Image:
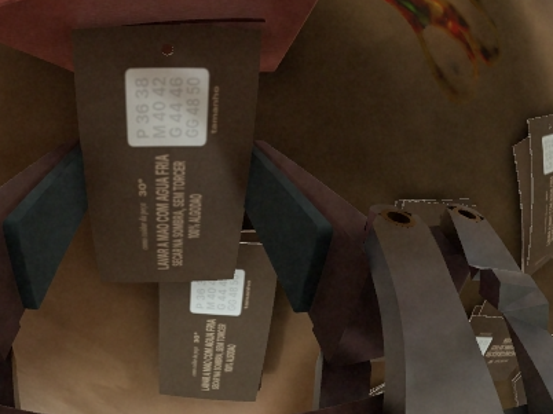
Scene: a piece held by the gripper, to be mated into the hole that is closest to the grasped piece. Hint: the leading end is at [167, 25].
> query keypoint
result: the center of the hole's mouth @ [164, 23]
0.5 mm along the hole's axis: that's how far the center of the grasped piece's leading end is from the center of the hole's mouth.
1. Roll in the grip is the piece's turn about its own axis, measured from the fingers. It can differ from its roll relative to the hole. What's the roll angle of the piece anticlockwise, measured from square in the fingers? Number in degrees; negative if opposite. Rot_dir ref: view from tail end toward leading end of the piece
-2

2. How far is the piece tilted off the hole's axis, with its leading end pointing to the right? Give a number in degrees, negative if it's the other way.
1

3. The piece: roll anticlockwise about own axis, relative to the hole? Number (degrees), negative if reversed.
-12

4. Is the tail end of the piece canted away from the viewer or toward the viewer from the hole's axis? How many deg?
21° away

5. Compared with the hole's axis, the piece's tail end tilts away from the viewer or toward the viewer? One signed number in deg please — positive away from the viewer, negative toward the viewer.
21
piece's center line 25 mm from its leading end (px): [167, 116]
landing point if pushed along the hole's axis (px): [167, 23]
